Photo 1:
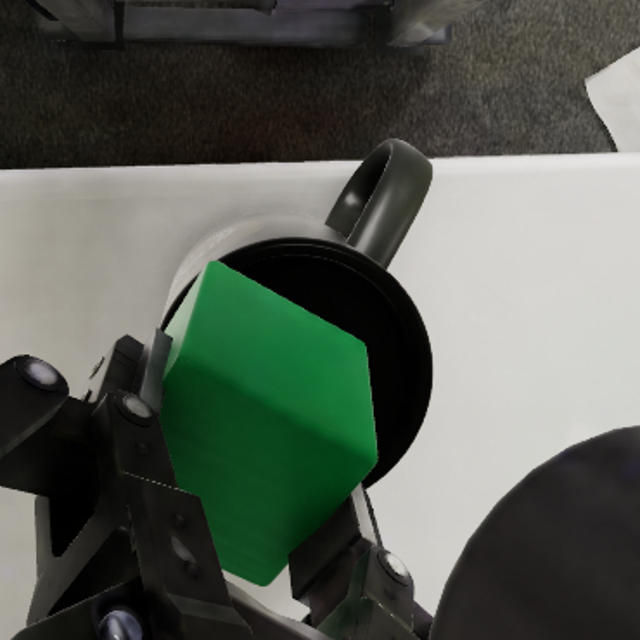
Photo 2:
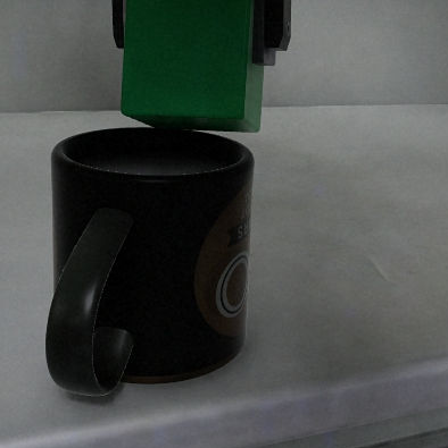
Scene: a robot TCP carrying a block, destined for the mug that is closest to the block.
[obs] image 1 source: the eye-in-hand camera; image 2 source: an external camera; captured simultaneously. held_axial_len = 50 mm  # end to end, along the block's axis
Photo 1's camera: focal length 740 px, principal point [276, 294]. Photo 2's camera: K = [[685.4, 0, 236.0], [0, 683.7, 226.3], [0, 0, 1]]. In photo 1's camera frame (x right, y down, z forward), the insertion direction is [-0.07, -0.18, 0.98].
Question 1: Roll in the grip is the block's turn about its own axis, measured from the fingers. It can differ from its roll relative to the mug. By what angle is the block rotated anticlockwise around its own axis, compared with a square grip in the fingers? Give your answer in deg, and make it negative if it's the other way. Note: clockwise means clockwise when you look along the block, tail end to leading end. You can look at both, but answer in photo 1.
6.1
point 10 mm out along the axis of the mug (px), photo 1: [297, 392]
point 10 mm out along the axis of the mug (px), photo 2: [154, 125]
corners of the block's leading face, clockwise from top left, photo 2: [118, 114], [243, 119], [260, 133], [154, 128]
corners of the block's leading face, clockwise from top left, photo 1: [210, 254], [368, 342], [276, 458], [130, 385]
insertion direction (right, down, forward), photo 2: [-0.06, 0.93, 0.36]
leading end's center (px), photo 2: [194, 124]
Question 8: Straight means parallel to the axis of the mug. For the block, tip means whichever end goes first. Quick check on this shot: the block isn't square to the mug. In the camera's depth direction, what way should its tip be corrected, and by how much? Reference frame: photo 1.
Away from the camera, 15.9°
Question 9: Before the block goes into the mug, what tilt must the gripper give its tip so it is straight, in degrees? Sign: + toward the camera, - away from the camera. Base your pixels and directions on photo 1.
-15.9°
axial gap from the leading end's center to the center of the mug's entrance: 12 mm
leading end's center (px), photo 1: [246, 364]
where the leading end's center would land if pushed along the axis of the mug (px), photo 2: [193, 152]
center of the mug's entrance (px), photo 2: [154, 148]
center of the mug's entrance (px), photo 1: [294, 381]
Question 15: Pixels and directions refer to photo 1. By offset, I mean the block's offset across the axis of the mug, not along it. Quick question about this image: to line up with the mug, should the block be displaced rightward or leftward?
It should be displaced rightward.
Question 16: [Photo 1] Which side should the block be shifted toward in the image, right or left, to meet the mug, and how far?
Right, 13 mm
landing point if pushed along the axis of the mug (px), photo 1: [245, 352]
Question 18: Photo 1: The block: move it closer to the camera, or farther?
Farther
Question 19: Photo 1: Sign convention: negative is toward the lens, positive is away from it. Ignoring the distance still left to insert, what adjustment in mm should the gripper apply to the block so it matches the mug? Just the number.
12
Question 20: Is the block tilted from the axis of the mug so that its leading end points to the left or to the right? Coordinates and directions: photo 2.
left
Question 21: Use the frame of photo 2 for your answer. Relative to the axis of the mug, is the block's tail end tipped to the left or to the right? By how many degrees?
1.9 deg right
